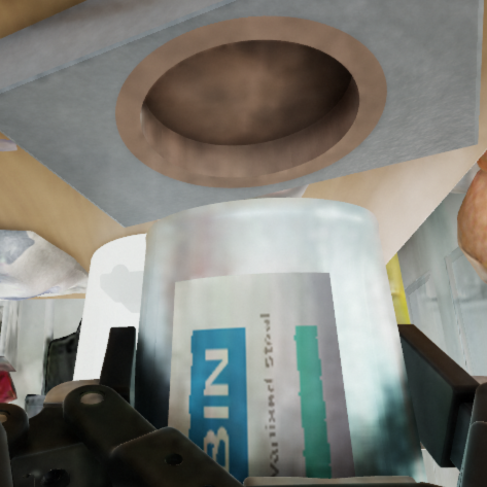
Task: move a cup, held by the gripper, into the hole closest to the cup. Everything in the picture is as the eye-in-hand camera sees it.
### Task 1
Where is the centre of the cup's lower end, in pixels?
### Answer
[258, 232]

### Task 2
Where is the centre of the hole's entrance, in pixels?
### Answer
[247, 121]

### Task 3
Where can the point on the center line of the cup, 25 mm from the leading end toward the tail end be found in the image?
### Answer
[262, 318]

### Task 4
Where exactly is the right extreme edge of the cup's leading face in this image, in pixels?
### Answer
[376, 225]

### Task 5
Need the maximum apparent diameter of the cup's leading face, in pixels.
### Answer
232 px

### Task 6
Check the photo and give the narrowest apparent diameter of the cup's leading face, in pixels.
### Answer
58 px

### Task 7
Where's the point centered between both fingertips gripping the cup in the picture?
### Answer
[254, 343]

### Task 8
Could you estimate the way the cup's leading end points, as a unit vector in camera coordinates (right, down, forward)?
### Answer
[-0.02, -0.98, 0.18]

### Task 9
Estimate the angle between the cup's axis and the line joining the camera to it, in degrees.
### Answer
76 degrees

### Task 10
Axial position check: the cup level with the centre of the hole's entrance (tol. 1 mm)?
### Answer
no

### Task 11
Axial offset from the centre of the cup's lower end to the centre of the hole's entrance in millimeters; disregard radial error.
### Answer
39.5 mm

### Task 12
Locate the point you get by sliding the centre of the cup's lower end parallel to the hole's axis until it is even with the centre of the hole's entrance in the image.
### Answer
[250, 118]

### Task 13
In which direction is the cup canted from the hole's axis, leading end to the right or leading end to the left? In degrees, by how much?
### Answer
right, 1 degree

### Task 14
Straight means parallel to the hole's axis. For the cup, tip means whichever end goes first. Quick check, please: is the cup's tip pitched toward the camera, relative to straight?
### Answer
Yes

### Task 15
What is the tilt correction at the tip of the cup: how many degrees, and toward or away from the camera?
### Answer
11° away from the camera

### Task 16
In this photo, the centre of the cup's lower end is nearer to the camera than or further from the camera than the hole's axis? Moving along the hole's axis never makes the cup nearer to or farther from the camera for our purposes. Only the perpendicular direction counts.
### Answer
nearer
